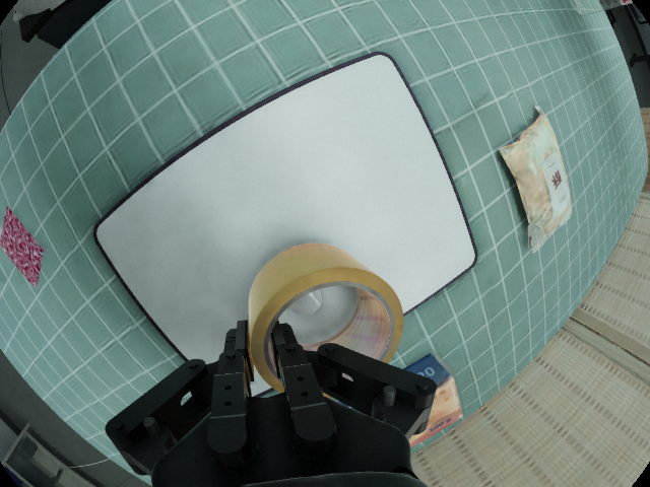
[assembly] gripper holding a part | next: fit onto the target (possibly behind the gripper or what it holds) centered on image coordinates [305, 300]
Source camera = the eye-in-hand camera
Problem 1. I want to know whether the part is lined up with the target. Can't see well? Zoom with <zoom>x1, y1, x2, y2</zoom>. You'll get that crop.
<zoom>210, 210, 410, 410</zoom>
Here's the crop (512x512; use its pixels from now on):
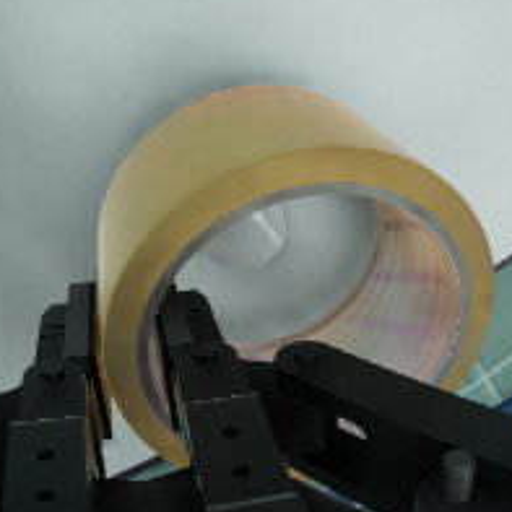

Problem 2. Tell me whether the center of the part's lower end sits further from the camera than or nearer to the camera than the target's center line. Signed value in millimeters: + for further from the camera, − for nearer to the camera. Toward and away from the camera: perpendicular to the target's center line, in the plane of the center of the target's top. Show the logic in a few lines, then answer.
Leading end at (258, 238), target at (242, 232)
Gap along the axis ≈ 8.1 mm
Pushed straight on, it lands at (255, 227)
Its miss has a component of 1.3 px nearer to the camera
Scale that way ≈ 2.89 px/mm
Offset = 1.3 / 2.89 = 0.4 mm
=> -0.4

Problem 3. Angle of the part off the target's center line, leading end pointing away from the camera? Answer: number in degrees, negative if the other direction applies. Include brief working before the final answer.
If it were straight, the part would be seen about 27° from end-on
It's seen about 29° from end-on
Its rear end leans 29 - 27 = 2° further from the camera, so its leading end points nearer to the camera
=> -2

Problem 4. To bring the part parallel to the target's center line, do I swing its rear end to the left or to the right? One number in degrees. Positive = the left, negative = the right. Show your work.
Leading end at (258, 238)
50 mm back along its center line: (306, 329)
If it were straight, that would be at (287, 331)
The difference has a component of 19.1 px to the right
At about 4.28 px/mm, that's 19.1 / 4.28 = 4.5 mm
Its rear end leans asin(4.5 / 50) = 5° that way, so its leading end points to the left
=> 5

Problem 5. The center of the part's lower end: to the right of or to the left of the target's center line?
Right

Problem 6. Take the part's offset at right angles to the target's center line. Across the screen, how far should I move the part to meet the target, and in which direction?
4.2 mm to the left
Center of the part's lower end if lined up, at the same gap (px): (245, 243)
